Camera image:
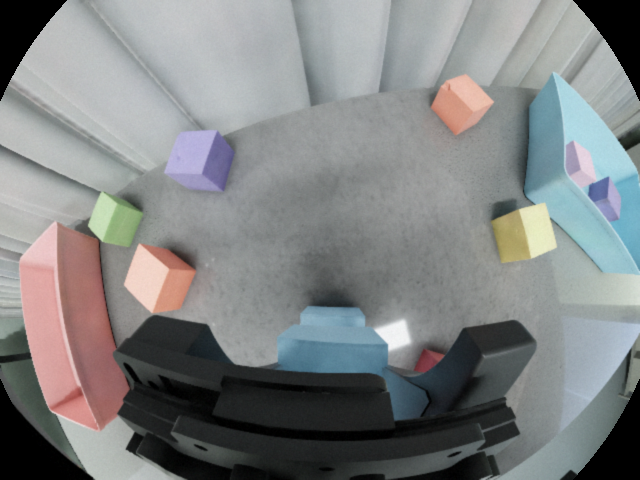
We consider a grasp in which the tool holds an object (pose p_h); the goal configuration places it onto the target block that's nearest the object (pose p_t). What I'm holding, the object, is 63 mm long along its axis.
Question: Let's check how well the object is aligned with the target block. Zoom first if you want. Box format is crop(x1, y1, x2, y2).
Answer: crop(280, 290, 400, 410)
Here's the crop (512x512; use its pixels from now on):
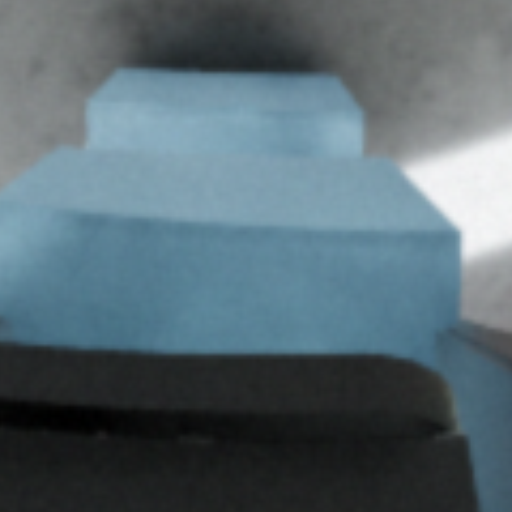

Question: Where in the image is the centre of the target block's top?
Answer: [221, 249]

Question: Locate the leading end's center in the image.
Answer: [218, 306]

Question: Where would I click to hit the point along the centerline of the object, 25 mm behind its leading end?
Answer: [217, 348]

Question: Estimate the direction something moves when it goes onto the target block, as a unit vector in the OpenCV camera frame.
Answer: [0.06, 0.15, 0.99]

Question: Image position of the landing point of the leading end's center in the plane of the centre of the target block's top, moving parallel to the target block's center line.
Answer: [221, 253]

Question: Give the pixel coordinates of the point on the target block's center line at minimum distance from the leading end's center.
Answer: [218, 302]

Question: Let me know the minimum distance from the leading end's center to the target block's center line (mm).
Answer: 0.9 mm

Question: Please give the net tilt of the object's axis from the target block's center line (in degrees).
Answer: 4 deg
